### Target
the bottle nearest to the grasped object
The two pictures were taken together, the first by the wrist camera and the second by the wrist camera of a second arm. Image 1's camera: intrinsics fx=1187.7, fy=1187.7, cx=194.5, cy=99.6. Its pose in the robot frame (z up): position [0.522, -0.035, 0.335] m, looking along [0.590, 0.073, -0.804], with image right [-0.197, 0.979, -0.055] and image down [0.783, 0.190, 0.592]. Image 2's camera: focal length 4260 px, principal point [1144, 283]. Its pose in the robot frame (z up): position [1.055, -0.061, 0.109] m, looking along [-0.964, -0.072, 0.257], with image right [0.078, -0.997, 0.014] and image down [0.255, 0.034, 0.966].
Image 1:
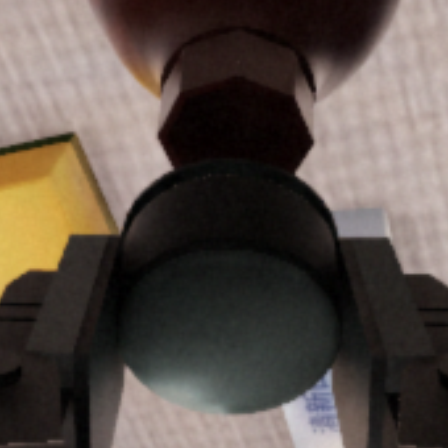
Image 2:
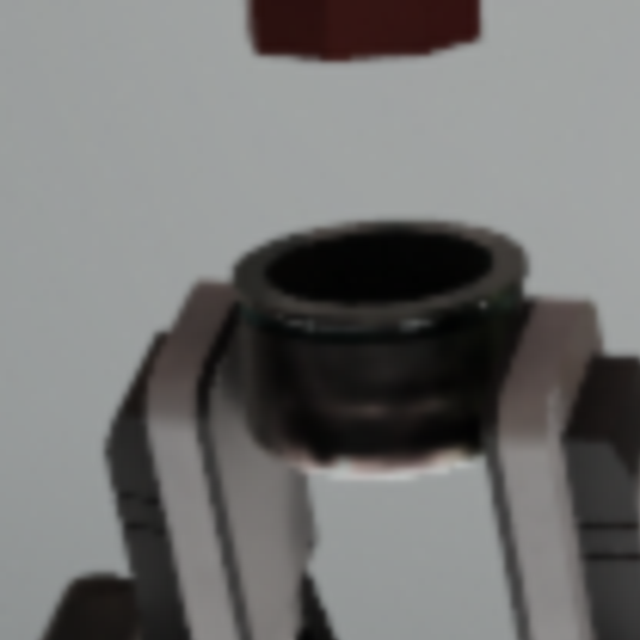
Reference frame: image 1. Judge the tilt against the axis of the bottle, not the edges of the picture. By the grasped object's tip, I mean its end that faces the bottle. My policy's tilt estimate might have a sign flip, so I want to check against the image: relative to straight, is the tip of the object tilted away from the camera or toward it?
The tip is tilted away from the camera.

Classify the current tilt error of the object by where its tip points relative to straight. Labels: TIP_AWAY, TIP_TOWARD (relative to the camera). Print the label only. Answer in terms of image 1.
TIP_AWAY

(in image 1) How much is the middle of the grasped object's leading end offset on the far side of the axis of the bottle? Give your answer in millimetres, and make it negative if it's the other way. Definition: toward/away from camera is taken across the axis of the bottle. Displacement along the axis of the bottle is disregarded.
0.2
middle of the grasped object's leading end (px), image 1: [229, 247]
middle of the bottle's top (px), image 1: [235, 139]
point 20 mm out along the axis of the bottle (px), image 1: [231, 228]
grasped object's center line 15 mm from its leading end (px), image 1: [228, 322]
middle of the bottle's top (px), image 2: [365, 38]
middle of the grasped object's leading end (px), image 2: [379, 266]
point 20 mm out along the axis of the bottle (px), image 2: [377, 232]
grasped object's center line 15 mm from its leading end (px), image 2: [389, 404]
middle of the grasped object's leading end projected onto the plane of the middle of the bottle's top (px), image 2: [365, 39]
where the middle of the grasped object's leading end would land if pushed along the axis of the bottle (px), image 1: [234, 140]
